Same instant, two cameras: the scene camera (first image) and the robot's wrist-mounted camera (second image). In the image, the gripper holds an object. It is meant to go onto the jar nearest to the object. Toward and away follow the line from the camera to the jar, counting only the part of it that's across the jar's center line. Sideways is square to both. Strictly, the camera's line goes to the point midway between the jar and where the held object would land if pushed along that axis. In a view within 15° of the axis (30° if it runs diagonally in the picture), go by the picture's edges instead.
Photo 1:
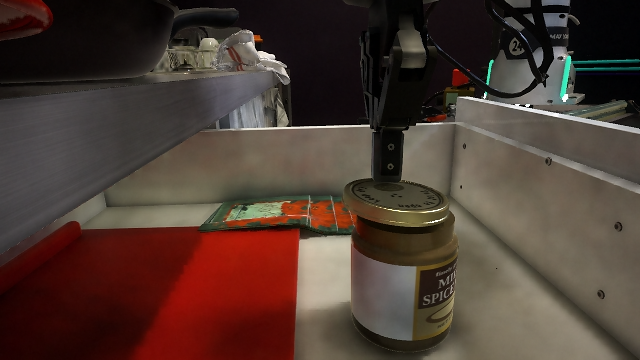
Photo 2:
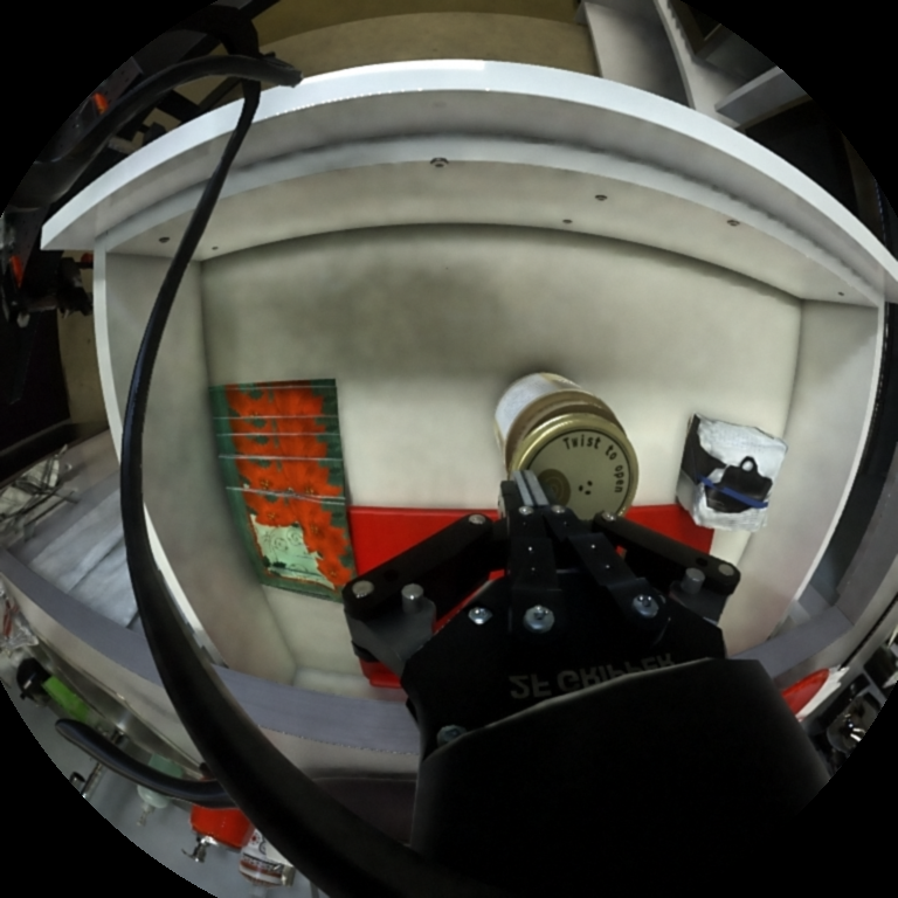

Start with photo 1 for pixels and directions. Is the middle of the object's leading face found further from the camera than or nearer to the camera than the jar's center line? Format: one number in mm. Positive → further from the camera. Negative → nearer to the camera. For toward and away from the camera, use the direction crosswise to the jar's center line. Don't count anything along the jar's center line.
0.0

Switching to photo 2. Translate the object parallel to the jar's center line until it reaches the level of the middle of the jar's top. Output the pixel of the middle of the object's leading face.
(570, 476)

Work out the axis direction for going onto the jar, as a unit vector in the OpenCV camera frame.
[0.02, -0.36, 0.93]

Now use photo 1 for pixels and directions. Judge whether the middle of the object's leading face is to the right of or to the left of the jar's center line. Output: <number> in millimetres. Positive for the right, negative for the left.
-7.3

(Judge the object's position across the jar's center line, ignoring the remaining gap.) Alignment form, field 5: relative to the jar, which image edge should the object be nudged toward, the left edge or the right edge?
Right edge

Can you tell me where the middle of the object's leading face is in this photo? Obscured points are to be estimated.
(394, 205)

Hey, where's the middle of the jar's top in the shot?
(404, 214)

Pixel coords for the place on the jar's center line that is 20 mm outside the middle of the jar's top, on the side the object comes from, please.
(405, 186)

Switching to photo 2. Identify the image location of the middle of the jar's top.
(575, 464)

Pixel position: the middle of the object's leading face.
(573, 480)

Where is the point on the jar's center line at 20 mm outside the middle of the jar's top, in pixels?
(587, 480)

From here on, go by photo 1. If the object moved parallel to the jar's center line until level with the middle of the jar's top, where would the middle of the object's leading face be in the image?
(393, 213)

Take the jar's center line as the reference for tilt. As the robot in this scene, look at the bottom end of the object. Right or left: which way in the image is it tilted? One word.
left

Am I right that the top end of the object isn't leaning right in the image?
No

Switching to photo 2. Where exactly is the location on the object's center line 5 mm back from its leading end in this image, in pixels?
(576, 484)

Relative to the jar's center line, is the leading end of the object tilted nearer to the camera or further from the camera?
further

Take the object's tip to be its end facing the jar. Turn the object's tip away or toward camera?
toward
